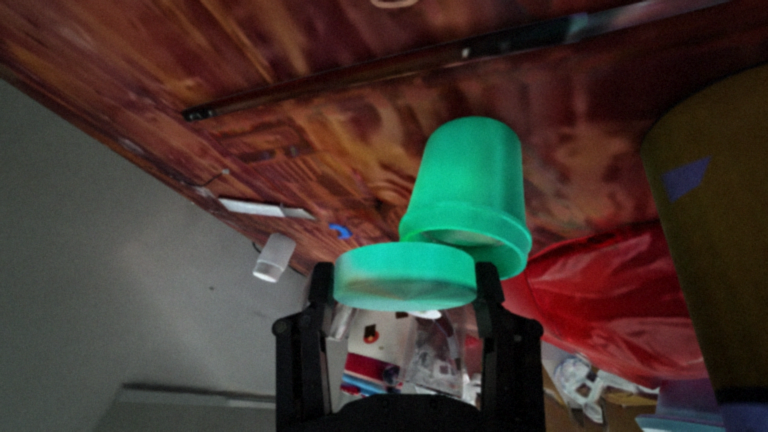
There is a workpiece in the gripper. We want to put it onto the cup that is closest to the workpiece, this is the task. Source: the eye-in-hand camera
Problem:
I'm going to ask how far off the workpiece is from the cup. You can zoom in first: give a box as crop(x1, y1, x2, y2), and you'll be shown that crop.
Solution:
crop(230, 70, 560, 400)
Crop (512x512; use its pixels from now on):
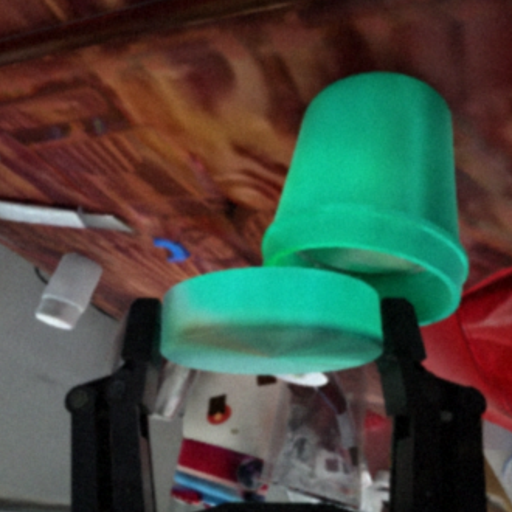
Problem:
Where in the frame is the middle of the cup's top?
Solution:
[353, 292]
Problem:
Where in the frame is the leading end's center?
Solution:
[268, 307]
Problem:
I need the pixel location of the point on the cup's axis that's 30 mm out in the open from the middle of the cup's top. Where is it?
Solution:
[342, 390]
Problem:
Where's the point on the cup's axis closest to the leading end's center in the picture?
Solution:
[350, 324]
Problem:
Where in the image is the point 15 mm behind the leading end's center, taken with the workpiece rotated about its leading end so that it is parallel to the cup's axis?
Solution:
[258, 354]
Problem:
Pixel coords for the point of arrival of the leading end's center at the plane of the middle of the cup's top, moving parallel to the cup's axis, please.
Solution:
[275, 277]
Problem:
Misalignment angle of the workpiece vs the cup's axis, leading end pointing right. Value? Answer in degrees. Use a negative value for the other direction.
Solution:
-13.3
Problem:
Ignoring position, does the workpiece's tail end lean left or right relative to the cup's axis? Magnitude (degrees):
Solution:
Right, 13.3°
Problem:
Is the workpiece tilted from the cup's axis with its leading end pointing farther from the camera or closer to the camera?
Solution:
Closer
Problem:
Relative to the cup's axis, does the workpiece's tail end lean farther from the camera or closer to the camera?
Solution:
Farther
